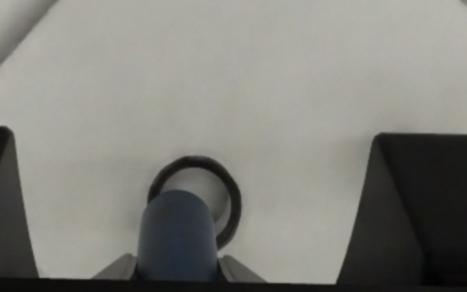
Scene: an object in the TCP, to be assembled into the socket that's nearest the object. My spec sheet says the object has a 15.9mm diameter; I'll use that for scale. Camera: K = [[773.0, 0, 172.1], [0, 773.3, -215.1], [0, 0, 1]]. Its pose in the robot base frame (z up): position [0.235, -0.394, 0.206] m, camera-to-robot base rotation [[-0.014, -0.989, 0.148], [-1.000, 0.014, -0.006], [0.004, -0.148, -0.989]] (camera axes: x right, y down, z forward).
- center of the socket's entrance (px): x=194, y=206
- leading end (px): x=177, y=228
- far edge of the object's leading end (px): x=179, y=268
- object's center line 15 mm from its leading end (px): x=177, y=262
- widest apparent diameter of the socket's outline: 78 px
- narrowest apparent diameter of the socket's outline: 73 px
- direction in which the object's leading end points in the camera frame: [0.00, 0.13, 0.99]
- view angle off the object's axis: 22 deg
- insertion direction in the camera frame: [0.00, 0.15, 0.99]
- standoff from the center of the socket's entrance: 14 mm
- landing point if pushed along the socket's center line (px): x=176, y=203
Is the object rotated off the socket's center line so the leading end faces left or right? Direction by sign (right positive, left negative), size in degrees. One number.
+1
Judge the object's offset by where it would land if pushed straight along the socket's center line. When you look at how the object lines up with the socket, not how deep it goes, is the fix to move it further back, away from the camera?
Yes
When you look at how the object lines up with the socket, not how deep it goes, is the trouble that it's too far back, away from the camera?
No
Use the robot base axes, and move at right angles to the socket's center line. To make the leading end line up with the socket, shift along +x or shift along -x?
-x
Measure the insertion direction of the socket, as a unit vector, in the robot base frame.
[0.00, 0.00, -1.00]
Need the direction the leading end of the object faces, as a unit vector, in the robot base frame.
[0.02, -0.01, -1.00]
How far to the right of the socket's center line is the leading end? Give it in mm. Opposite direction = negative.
-4
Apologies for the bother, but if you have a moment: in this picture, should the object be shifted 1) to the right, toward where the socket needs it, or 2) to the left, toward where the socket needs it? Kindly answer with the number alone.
1
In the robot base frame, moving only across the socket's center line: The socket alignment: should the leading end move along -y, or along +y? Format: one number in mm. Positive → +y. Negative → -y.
-4
